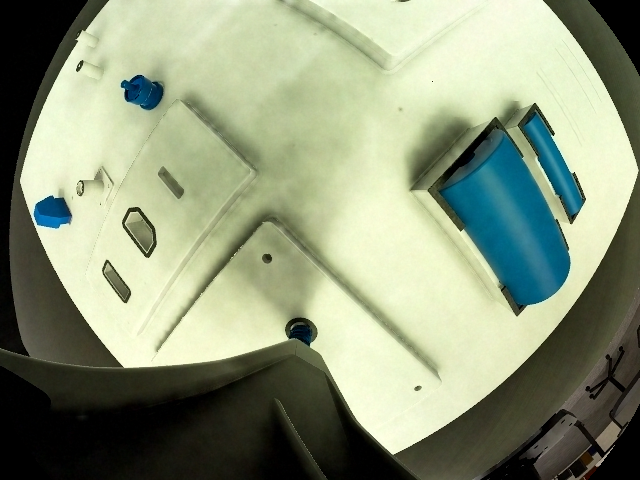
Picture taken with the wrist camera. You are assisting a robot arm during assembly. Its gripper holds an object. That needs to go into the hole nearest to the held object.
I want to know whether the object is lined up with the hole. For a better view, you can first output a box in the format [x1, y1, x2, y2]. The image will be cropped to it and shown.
[240, 270, 340, 370]
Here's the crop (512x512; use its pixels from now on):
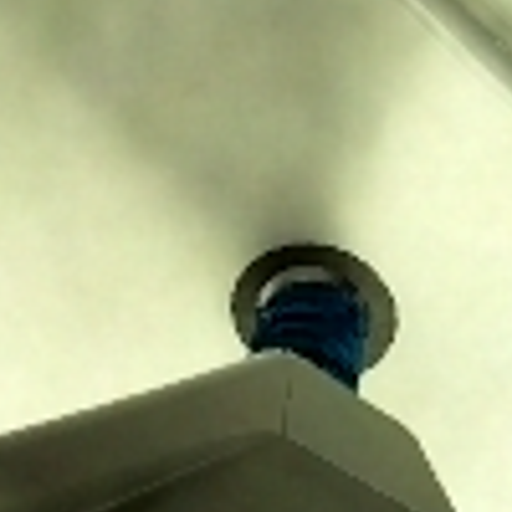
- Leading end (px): [312, 325]
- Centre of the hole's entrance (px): [313, 316]
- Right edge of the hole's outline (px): [369, 330]
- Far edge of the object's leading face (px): [300, 369]
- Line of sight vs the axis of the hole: 33 degrees
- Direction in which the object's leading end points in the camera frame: [0.04, -0.13, 0.99]
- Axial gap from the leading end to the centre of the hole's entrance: 1.3 mm
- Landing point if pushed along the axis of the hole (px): [314, 316]
